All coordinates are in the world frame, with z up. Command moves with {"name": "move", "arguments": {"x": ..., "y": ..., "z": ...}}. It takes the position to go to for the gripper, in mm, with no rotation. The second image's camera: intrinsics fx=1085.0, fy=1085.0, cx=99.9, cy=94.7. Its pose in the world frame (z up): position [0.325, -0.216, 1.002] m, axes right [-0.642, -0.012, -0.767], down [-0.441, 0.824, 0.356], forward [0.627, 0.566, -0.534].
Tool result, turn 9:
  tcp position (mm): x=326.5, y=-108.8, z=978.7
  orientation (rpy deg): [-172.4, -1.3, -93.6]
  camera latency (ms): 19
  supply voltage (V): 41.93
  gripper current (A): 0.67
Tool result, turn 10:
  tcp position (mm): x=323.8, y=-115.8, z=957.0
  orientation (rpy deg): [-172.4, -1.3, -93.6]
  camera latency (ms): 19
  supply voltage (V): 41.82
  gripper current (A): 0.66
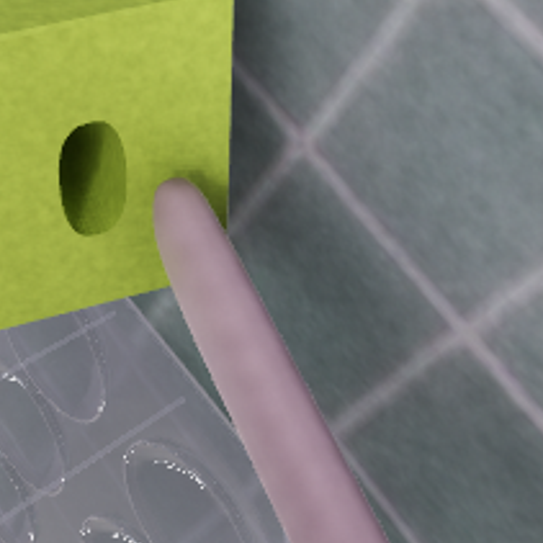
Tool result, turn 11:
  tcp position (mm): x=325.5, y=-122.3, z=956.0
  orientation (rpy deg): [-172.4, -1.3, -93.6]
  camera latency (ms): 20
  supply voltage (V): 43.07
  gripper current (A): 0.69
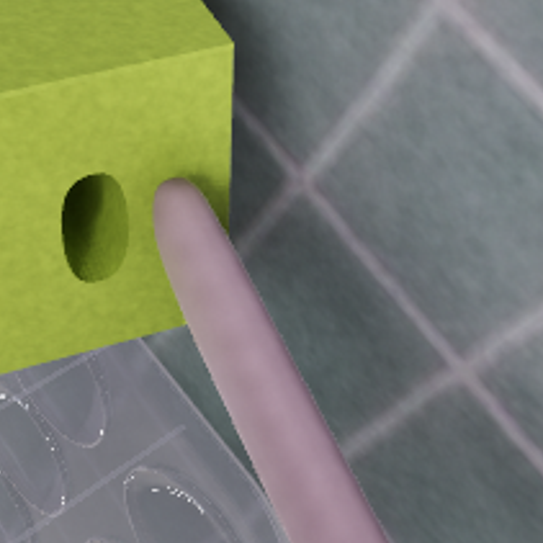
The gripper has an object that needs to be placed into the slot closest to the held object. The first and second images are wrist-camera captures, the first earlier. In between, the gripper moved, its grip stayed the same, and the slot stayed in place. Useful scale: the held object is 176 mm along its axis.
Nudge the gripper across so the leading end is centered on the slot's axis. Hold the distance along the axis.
{"name": "move", "arguments": {"x": 329.2, "y": -118.7, "z": 964.7}}

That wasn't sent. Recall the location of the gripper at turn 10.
x=323.8, y=-115.8, z=957.0

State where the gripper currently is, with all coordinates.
x=325.5, y=-122.3, z=956.0
